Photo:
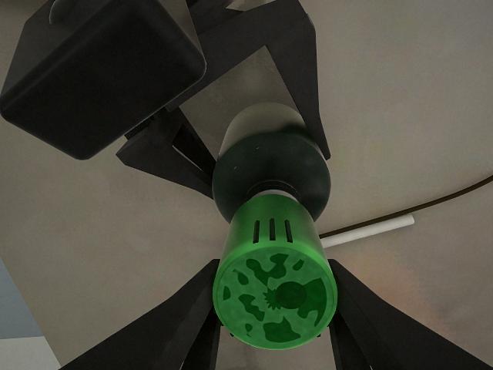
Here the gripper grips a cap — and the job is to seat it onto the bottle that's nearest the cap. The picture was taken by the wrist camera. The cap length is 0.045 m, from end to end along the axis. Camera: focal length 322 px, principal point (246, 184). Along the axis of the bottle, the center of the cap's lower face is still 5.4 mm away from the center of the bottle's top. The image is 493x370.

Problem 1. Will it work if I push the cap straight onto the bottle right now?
No. Tilt the cap's back end 10 degrees away from the camera, pivoting on its leading end. Move the cap 1 mm right and 6 mm toward the camera. Then guide it straight on.
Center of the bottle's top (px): (272, 216)
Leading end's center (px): (272, 234)
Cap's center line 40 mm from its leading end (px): (274, 289)
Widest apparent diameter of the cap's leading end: 86 px
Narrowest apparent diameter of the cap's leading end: 79 px
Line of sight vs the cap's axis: 24 degrees
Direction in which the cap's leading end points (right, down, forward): [0.06, -0.27, 0.96]
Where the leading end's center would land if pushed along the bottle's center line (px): (271, 227)
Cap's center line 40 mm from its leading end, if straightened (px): (276, 307)
